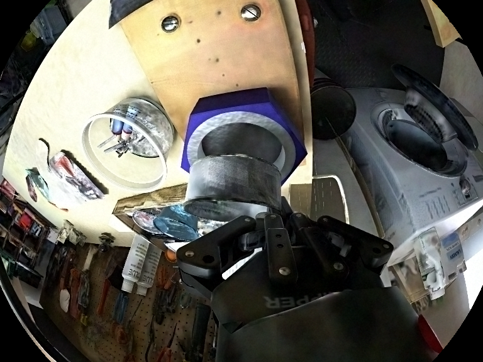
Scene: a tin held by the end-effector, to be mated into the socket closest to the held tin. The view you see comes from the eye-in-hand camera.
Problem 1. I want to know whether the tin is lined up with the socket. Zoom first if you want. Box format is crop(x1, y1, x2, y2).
crop(170, 90, 330, 250)
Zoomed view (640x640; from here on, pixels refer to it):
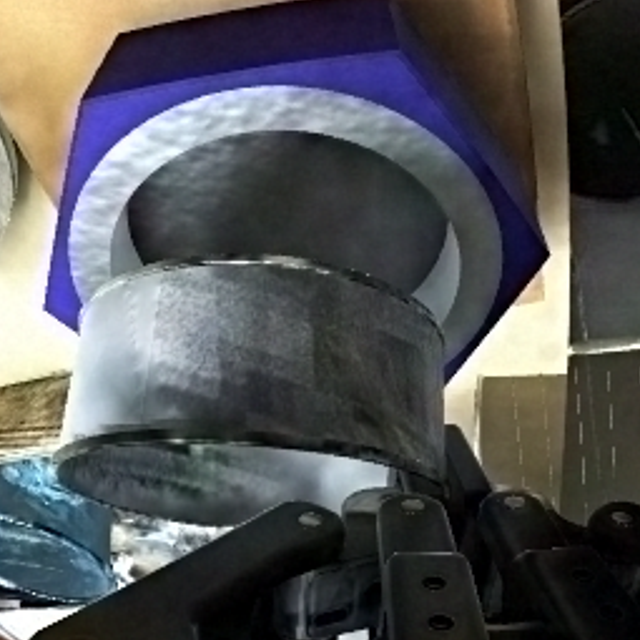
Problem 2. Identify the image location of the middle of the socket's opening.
(283, 282)
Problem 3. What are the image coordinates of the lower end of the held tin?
(261, 346)
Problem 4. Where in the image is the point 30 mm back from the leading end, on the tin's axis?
(251, 473)
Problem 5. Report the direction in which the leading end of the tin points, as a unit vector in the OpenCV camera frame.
[0.06, -0.92, 0.39]
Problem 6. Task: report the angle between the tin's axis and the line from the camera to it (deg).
66°
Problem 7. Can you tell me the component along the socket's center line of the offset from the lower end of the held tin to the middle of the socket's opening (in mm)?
18 mm
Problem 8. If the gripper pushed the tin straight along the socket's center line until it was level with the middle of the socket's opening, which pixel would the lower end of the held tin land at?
(265, 292)
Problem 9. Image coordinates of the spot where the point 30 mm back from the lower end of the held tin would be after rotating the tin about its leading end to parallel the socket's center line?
(252, 455)
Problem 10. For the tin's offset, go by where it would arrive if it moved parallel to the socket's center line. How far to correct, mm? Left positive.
-4 mm
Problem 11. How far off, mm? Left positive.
4 mm
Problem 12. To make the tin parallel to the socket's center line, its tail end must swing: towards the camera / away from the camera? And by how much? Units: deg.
Towards, 18°
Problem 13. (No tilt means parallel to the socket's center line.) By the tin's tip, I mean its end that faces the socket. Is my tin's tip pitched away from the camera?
No.
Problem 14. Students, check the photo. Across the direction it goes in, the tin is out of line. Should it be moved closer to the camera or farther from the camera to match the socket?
Closer
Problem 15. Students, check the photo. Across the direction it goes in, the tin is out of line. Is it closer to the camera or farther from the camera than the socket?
Farther
